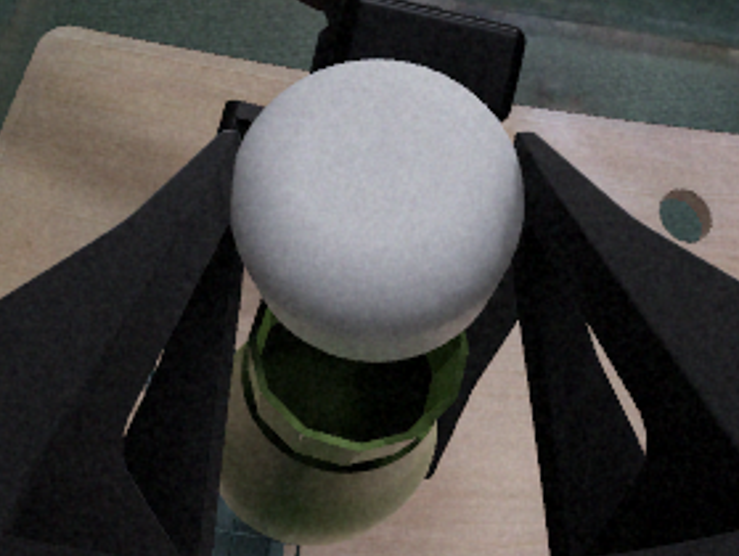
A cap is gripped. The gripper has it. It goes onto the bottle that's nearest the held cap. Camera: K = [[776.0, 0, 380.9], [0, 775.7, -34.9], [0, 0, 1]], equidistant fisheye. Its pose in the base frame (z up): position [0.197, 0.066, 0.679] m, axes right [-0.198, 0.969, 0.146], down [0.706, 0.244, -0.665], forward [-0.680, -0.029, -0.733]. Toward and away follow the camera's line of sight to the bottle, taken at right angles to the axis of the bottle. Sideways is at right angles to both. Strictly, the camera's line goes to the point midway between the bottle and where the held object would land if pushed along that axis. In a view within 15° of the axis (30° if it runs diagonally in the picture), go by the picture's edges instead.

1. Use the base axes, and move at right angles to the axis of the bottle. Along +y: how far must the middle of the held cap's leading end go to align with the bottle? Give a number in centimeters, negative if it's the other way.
0.20
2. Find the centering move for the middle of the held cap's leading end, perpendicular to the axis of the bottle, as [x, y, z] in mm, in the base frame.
[16.7, 2.0, 0.0]
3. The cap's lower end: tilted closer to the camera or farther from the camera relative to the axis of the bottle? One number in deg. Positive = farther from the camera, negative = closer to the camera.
7
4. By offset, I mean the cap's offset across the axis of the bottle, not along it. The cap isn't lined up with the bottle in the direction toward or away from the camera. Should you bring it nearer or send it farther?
Nearer
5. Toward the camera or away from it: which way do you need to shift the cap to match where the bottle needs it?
Toward
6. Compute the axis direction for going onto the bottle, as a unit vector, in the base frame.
[0.00, 0.00, -1.00]
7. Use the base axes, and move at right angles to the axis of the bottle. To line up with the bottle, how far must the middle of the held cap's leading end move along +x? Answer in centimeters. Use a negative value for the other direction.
1.67
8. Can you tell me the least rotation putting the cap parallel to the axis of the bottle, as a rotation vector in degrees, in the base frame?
[-6, -6, 0]
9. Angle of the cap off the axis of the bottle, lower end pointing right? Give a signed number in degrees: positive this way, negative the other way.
5
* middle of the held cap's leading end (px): (376, 236)
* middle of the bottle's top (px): (360, 344)
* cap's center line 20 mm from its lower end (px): (378, 194)
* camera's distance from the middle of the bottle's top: 13.5 cm
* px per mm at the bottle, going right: 5.9
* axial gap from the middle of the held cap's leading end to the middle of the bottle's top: 0.88 cm
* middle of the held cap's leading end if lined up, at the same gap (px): (367, 331)
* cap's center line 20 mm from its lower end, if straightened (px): (395, 185)
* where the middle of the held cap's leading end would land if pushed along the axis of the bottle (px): (369, 254)
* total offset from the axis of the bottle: 1.68 cm
